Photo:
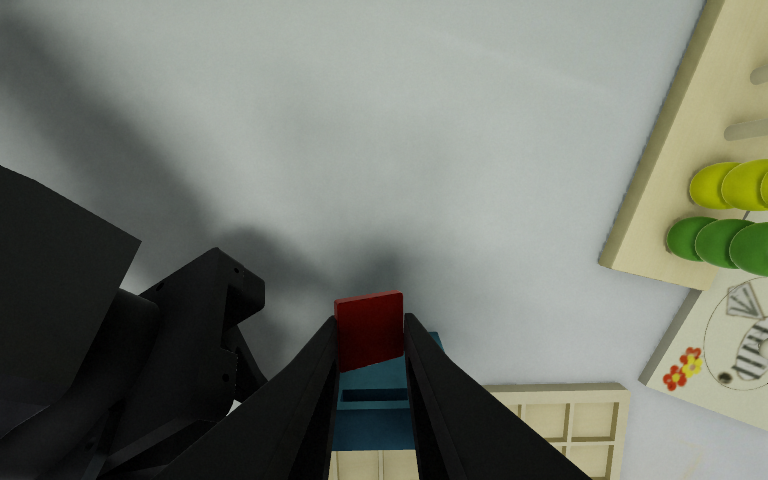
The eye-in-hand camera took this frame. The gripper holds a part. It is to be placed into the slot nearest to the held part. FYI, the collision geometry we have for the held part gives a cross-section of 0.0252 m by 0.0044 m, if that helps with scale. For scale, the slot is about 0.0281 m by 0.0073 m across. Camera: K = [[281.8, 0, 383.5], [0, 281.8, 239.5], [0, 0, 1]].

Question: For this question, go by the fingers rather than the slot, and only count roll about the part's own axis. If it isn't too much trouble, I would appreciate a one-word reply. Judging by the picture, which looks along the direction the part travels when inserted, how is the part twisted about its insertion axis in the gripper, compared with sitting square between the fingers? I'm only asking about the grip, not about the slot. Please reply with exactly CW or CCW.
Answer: CCW

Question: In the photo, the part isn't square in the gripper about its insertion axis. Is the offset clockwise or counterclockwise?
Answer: Counterclockwise

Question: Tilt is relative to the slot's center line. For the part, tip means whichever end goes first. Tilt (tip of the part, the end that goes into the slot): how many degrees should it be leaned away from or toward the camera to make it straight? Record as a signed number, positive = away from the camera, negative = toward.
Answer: 2°

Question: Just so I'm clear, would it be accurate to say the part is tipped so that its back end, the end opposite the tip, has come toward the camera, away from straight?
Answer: No

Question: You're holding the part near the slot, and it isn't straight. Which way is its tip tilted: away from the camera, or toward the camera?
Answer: toward

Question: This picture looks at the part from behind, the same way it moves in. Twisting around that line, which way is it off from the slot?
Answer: Counterclockwise.

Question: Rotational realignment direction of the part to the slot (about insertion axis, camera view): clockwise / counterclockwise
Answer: clockwise

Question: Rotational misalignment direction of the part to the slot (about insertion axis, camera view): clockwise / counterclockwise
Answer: counterclockwise

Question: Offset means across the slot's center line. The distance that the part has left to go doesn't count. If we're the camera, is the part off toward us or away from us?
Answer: toward us

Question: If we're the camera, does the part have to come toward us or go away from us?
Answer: away from us

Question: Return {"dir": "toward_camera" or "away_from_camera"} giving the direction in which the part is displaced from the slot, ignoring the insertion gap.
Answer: {"dir": "toward_camera"}
